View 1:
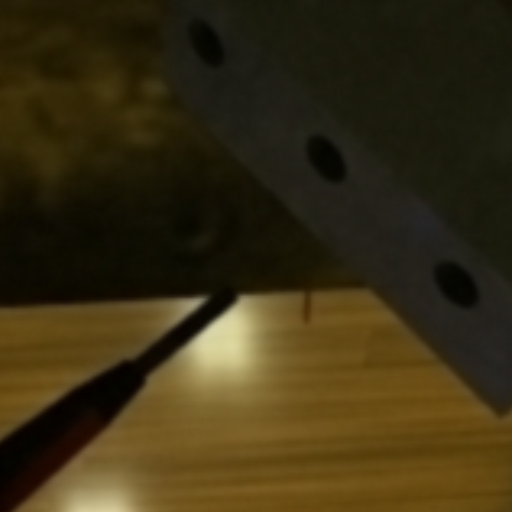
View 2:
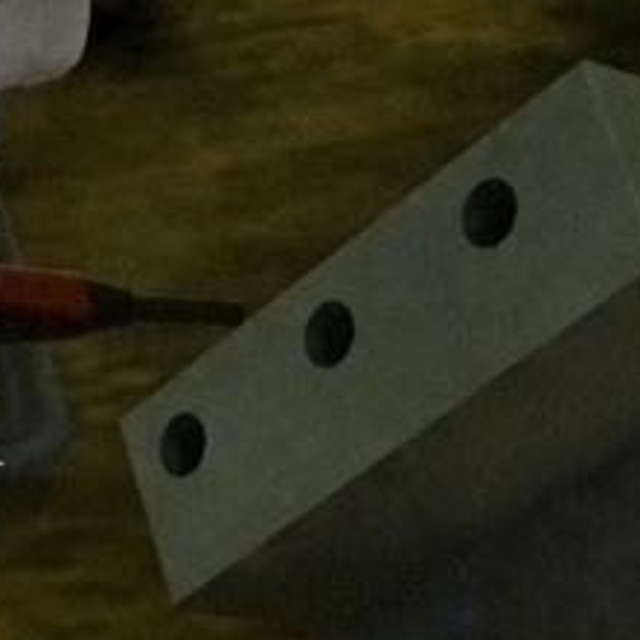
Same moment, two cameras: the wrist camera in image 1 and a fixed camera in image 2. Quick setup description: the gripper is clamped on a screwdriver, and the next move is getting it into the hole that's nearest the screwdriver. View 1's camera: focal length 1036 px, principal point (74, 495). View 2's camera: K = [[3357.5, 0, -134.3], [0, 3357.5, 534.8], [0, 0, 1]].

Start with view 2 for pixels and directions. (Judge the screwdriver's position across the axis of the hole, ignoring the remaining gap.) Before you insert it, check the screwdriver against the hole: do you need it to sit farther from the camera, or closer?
Farther

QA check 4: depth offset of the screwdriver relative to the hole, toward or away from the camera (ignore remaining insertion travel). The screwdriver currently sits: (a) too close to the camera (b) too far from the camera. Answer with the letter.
a

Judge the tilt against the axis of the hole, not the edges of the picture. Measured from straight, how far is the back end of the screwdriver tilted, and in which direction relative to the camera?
4.2°, toward the camera

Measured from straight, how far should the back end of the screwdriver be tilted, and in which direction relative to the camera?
4.2°, away from the camera

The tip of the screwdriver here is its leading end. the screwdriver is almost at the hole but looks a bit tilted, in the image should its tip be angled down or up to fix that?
its tip should be angled down.

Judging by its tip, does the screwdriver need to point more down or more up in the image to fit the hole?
down
